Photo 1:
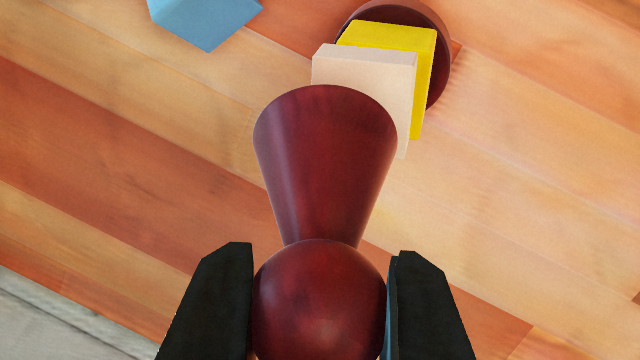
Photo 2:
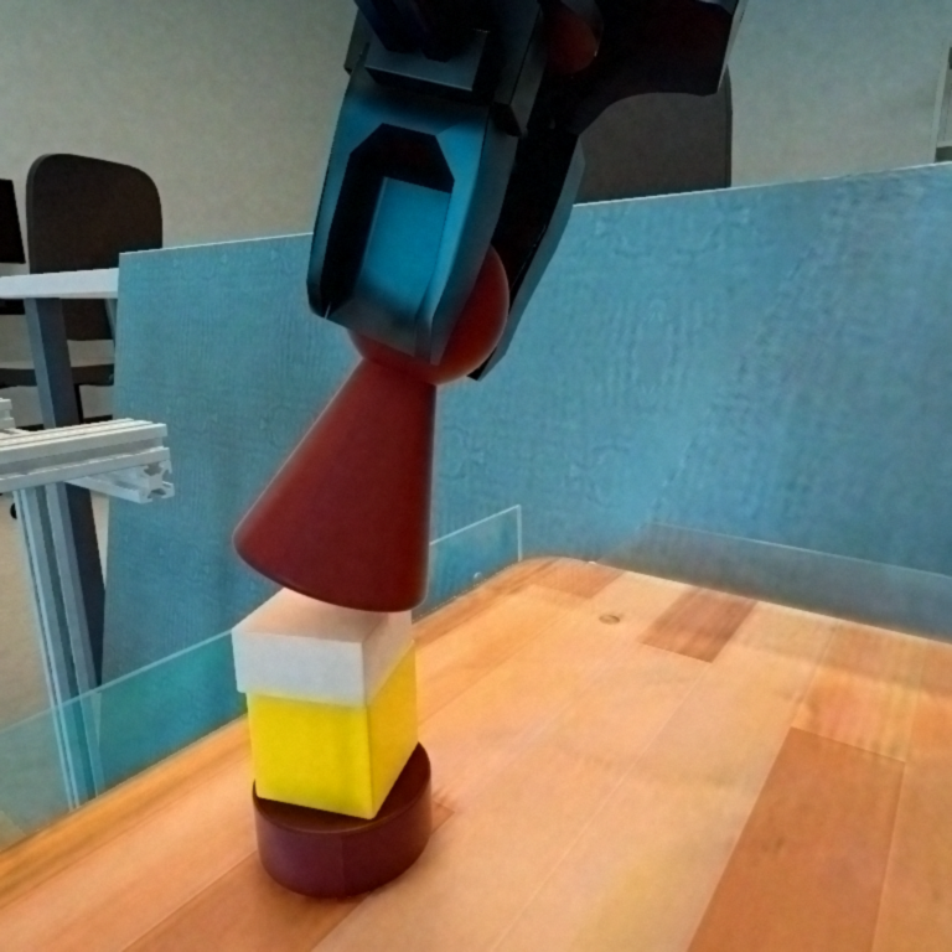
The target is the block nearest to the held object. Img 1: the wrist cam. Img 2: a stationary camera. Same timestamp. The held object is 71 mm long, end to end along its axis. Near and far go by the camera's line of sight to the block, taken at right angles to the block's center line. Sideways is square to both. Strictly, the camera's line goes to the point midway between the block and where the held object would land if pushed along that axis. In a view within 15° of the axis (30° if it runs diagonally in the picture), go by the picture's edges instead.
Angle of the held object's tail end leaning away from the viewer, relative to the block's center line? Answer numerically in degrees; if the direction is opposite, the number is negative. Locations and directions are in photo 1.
15
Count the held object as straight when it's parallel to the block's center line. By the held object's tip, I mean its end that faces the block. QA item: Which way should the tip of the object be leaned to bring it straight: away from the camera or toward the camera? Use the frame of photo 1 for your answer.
The tip should be leaned 15° away from the camera.
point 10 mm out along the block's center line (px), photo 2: (323, 561)
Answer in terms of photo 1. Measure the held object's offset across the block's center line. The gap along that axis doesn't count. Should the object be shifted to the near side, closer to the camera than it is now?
Yes
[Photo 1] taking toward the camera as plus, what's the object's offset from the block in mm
-7 mm
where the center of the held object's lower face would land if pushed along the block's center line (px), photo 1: (333, 123)
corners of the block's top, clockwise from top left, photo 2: (228, 629), (297, 575), (412, 585), (362, 643)
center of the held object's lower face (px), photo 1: (325, 139)
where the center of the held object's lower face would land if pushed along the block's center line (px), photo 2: (334, 622)
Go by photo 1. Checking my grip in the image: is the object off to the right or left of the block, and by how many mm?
Left, 5 mm
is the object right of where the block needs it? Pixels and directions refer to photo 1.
no
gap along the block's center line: 12 mm
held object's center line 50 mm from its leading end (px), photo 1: (320, 293)
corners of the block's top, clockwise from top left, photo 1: (311, 55), (415, 65), (404, 161), (308, 149)
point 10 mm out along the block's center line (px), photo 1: (353, 122)
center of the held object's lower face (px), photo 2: (330, 568)
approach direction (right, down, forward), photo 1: [0.21, -0.44, 0.87]
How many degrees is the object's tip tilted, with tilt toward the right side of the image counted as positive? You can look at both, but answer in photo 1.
-17°
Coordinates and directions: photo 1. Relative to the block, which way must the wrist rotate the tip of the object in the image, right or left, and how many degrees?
Right, 17 degrees
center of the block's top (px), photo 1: (359, 109)
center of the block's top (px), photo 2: (326, 605)
